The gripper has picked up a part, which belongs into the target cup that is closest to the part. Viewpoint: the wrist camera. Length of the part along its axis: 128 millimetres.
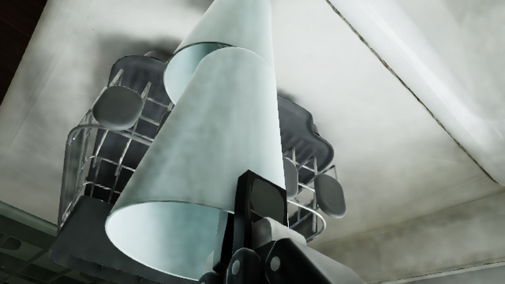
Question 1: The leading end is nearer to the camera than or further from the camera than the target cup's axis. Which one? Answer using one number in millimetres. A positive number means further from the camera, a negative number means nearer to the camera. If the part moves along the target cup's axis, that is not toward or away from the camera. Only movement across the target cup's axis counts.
-24.2
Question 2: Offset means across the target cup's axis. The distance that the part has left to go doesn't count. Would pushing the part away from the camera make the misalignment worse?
No
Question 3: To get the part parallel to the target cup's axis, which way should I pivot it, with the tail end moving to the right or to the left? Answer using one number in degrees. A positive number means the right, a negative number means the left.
-1
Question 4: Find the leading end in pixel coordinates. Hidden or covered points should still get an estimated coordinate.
(236, 79)
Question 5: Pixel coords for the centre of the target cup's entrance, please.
(219, 90)
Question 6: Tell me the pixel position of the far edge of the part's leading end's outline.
(228, 106)
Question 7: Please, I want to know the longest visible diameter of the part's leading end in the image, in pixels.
78 px
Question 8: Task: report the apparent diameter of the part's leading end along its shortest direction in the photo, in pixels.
61 px
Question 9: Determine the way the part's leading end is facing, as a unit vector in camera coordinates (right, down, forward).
[0.12, -0.75, 0.65]
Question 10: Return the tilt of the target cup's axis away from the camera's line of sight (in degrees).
43 deg
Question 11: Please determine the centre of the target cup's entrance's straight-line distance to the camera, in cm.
27.7 cm
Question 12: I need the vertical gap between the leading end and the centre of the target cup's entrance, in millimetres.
9.7 mm
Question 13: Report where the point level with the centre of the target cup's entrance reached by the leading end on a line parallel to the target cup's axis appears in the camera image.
(238, 71)
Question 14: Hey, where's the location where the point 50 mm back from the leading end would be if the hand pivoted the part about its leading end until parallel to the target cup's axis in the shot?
(222, 130)
